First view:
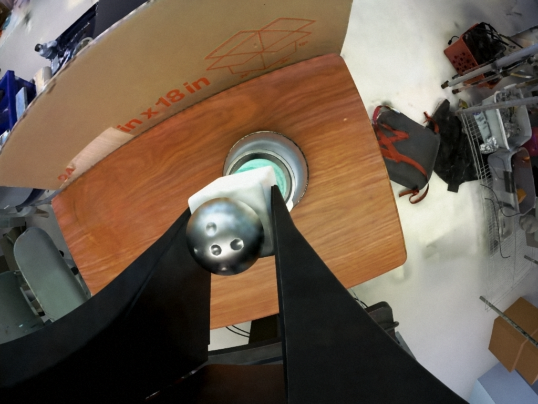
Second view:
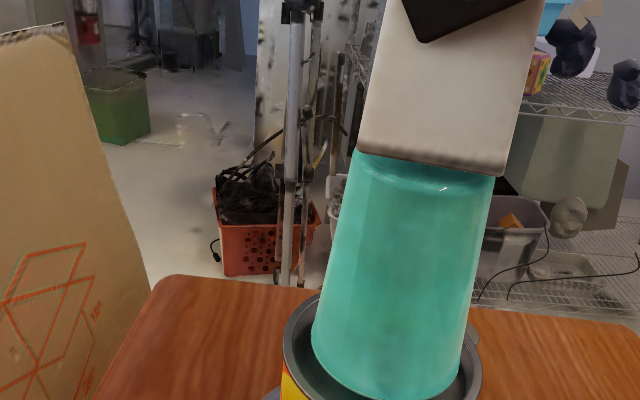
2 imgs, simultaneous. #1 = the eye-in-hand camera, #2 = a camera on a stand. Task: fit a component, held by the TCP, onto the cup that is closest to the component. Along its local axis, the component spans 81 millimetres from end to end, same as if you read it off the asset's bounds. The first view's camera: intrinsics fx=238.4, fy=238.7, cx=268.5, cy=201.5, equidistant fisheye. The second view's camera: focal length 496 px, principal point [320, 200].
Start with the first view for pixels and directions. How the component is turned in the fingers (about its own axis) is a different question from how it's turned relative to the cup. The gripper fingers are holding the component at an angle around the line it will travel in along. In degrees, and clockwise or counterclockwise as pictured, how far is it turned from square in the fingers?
7 degrees, counterclockwise
